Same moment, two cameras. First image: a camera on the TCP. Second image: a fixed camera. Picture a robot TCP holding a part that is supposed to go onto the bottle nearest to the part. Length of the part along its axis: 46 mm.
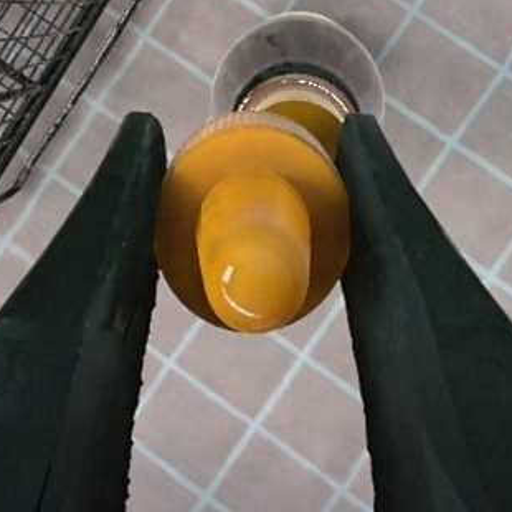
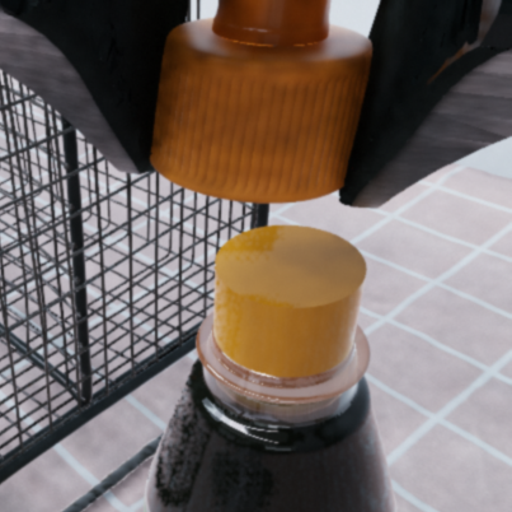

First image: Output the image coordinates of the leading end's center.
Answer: (250, 200)

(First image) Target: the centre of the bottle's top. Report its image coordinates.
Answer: (295, 160)

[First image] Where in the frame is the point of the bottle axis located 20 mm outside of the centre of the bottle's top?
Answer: (293, 190)

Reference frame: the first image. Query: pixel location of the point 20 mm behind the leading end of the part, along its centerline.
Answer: (252, 229)

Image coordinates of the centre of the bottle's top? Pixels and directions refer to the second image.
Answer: (288, 263)

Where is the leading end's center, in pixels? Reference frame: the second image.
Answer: (247, 162)

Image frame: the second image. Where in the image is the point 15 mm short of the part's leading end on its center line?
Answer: (262, 69)

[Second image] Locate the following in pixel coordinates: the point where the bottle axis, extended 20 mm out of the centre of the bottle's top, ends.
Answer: (297, 161)

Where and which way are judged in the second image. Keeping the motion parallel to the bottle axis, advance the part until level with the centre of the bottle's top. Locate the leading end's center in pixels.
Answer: (242, 265)

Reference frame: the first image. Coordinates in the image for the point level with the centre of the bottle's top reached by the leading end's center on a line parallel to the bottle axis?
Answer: (258, 168)

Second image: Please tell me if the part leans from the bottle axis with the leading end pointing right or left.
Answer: Left

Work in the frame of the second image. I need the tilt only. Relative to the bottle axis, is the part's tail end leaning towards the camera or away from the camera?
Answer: Away

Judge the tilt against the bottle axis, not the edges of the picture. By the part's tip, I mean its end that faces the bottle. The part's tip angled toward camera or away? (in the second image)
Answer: toward

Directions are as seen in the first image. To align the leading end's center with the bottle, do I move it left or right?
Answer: Right

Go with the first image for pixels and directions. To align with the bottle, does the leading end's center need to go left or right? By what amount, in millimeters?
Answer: 7.3 mm right
